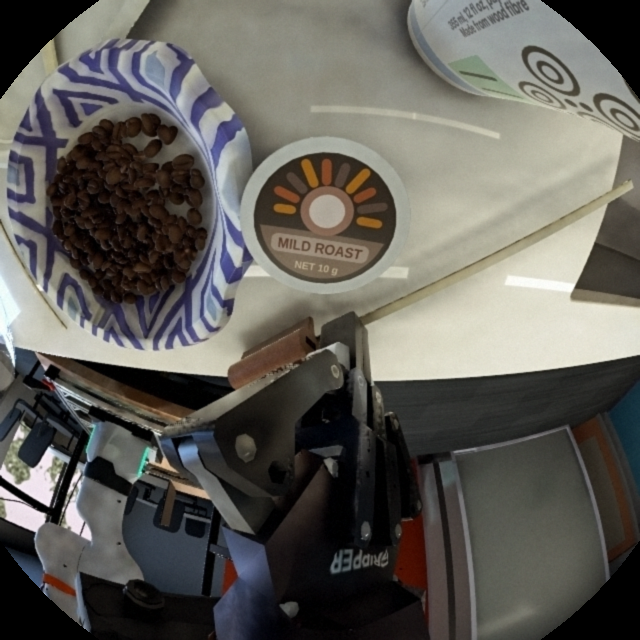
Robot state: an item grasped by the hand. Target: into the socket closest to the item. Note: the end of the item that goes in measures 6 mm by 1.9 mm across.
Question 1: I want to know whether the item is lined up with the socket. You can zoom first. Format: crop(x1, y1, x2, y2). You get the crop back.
crop(290, 270, 390, 370)
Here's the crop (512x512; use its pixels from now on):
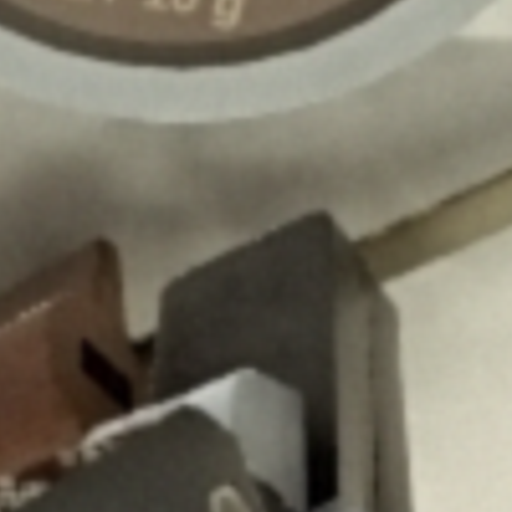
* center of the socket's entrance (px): (106, 376)
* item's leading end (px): (142, 361)
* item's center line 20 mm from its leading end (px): (296, 290)
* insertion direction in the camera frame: [-0.81, 0.43, 0.40]
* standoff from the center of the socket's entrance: 0.2 mm
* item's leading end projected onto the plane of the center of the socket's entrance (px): (140, 362)
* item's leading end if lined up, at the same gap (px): (108, 375)
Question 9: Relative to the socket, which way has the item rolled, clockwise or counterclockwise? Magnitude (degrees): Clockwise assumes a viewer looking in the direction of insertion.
Unclear from this view: probably between 58° clockwise and 13° clockwise. A closer look or another angle would help.
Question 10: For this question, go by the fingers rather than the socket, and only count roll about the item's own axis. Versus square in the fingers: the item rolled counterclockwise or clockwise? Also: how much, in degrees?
Can't tell exactly from this view: probably between 31° clockwise and 13° counterclockwise. A closer look or another angle would help.
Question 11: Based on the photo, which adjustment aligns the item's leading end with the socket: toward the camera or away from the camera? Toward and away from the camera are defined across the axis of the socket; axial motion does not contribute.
toward
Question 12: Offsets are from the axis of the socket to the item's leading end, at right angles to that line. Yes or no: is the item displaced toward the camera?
No
